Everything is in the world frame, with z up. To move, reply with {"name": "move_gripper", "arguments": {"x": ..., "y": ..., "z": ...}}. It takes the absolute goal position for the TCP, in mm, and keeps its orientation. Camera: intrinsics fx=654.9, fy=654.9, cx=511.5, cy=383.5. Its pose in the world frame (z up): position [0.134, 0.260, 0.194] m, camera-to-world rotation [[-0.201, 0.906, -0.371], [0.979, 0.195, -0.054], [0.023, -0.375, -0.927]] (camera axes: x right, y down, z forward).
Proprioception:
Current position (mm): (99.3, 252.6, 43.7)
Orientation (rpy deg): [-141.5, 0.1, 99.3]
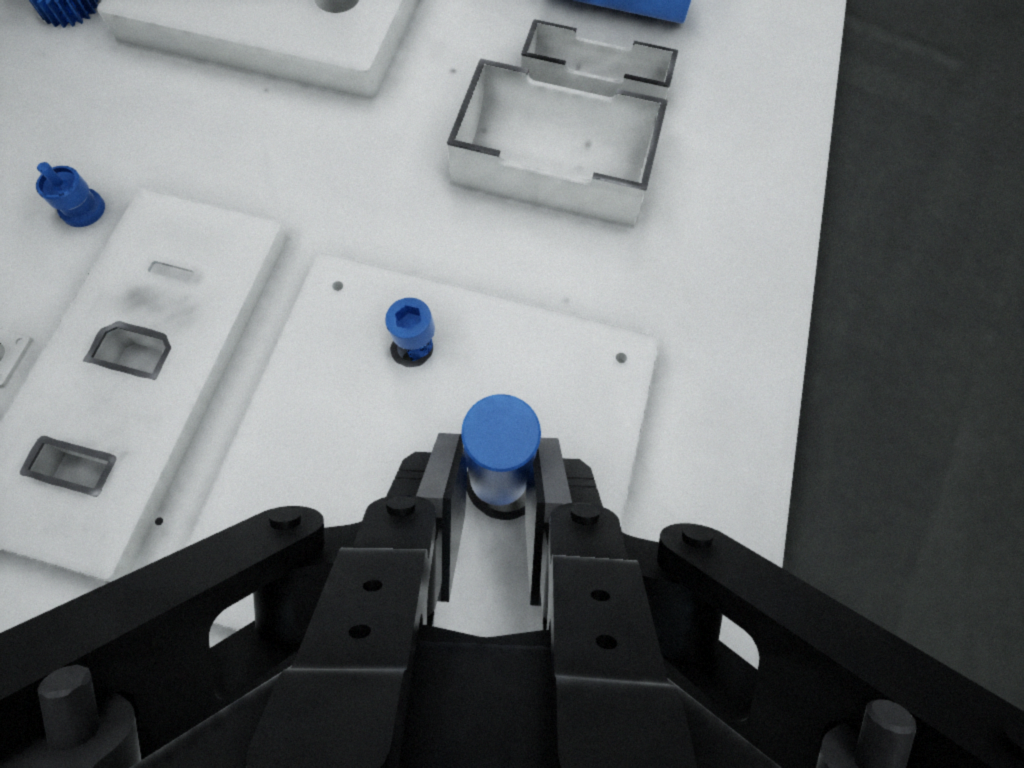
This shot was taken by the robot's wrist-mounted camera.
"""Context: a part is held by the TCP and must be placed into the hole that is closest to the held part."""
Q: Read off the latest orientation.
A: [-141.5, 0.1, 99.3]
